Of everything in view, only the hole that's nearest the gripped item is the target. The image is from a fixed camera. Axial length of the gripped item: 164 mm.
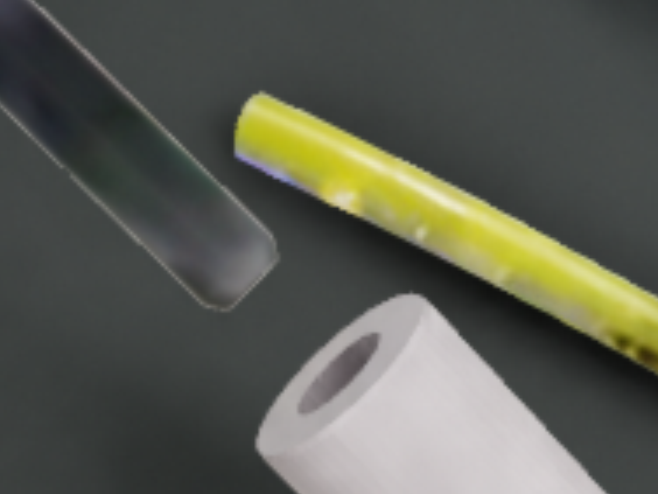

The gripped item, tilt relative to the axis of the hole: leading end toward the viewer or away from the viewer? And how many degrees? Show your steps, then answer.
If it were straight, the gripped item would be seen about 77° from end-on
It's seen about 93° from end-on
Its rear end leans 93 - 77 = 16° away from the viewer, so its leading end points toward the viewer
Final answer: toward, 16°
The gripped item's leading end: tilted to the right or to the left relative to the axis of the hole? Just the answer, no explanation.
right
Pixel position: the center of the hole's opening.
(338, 373)
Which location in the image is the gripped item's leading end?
(252, 284)
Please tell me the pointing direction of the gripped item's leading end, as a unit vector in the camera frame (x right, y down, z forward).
[0.72, 0.70, 0.03]
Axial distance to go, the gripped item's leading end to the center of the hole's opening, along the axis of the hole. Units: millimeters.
10.3 mm
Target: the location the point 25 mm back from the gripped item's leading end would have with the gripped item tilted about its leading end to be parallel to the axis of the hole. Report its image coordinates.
(27, 49)
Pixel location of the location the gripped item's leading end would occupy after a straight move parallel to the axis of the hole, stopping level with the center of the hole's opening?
(339, 375)
